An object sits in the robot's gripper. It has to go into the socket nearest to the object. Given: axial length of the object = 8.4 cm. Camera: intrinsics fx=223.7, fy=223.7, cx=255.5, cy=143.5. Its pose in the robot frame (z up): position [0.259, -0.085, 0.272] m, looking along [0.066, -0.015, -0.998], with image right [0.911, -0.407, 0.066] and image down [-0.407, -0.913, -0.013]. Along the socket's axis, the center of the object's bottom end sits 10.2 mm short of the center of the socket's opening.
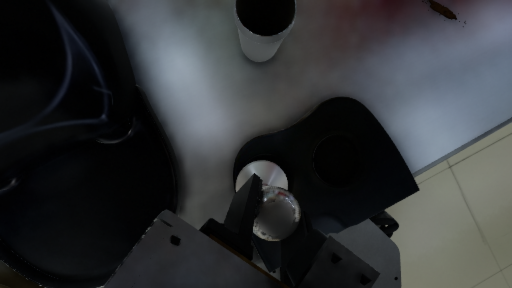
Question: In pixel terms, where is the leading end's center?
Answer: [261, 185]
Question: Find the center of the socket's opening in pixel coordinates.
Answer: [266, 182]
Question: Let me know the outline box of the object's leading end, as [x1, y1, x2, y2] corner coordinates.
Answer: [235, 160, 286, 210]
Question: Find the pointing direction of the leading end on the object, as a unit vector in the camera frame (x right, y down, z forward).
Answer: [-0.11, -0.12, 0.99]
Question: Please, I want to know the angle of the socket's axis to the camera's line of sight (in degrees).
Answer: 11°
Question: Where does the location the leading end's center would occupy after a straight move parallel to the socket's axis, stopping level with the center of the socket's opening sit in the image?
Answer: [260, 183]
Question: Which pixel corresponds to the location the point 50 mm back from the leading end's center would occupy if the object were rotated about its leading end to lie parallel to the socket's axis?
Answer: [266, 194]
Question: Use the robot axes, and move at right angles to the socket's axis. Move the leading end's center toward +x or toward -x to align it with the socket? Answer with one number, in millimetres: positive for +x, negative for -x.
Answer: 6.7
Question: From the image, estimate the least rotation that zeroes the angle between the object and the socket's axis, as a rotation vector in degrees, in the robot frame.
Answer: [-8, 1, 0]
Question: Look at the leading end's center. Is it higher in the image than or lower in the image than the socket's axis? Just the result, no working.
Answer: lower
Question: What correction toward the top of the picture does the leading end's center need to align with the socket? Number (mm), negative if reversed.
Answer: 2.2
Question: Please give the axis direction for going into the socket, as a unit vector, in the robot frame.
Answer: [0.00, 0.00, -1.00]
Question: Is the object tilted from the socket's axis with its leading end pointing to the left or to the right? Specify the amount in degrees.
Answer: left, 2°
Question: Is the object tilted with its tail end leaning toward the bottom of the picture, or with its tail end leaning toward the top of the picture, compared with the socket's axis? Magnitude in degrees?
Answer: down, 8°
